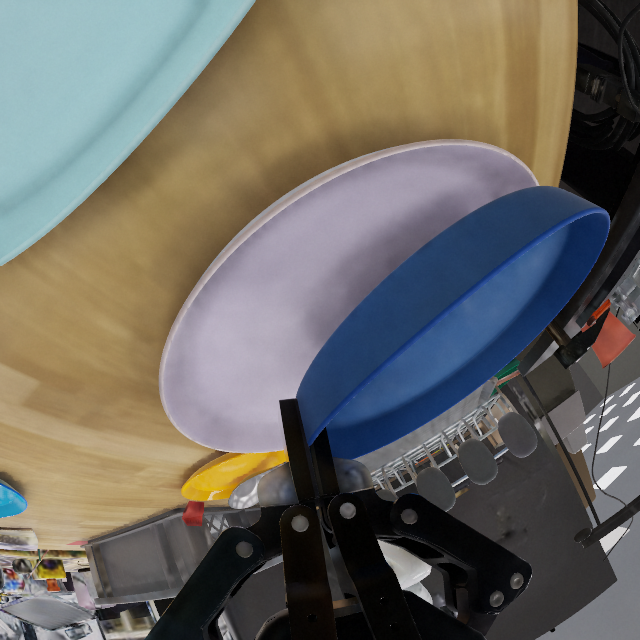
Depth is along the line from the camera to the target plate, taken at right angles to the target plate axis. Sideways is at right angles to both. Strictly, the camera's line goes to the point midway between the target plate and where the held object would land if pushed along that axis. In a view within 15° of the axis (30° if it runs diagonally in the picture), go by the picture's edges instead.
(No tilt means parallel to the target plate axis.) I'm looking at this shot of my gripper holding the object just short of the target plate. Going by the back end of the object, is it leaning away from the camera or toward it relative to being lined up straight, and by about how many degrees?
Away from the camera, 3°
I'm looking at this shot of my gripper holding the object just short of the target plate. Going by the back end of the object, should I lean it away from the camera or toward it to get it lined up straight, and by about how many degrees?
Toward the camera, 3°
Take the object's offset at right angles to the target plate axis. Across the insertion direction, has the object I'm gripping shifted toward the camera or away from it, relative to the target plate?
It has shifted toward the camera.
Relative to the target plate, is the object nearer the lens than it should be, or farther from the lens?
Nearer
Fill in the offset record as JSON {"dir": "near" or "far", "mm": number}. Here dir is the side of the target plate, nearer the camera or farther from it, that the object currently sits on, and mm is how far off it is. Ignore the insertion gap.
{"dir": "near", "mm": 13.9}
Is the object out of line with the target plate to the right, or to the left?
right
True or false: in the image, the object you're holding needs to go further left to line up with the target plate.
True
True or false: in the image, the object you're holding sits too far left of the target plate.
False
